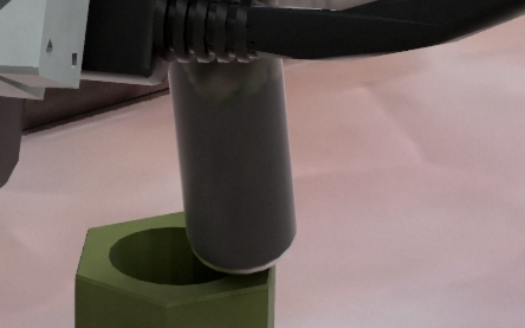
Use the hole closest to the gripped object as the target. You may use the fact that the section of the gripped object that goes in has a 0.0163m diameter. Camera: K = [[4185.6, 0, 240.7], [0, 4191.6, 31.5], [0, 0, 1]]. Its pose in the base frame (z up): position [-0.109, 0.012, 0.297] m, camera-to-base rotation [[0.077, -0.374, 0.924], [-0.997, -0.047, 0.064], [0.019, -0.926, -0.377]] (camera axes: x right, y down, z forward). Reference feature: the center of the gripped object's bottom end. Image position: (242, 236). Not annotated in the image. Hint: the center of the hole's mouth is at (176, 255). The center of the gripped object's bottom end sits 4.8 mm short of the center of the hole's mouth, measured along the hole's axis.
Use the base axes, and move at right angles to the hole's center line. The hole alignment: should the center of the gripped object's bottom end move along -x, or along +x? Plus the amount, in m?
+x, 0.0025 m
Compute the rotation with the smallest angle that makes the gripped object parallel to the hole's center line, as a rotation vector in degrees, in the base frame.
[4, 20, 0]
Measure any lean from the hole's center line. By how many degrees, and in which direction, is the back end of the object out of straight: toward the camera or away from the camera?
20°, toward the camera
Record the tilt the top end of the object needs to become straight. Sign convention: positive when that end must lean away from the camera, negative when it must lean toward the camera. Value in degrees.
20°
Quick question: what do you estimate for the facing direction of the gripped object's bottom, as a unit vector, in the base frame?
[0.34, -0.06, -0.94]
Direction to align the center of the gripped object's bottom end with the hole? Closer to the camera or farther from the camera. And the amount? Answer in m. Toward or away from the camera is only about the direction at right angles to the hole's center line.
farther, 0.0032 m
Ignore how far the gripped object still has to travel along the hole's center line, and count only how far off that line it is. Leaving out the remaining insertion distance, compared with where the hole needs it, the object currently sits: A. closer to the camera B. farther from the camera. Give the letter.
A
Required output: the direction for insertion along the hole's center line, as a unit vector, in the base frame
[0.00, 0.00, -1.00]
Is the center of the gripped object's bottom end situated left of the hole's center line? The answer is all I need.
no
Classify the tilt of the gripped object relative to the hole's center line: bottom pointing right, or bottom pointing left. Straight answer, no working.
right
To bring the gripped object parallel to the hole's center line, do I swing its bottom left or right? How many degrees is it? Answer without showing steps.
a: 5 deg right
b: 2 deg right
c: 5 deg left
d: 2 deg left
c
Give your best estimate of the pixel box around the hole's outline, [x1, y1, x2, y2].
[108, 227, 245, 285]
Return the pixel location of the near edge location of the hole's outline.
(175, 285)
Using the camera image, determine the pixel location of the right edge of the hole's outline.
(245, 256)
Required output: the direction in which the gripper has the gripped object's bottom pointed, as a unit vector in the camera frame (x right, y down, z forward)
[0.07, 0.74, 0.67]
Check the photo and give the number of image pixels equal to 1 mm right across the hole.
6.7
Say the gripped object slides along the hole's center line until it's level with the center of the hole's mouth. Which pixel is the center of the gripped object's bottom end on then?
(242, 266)
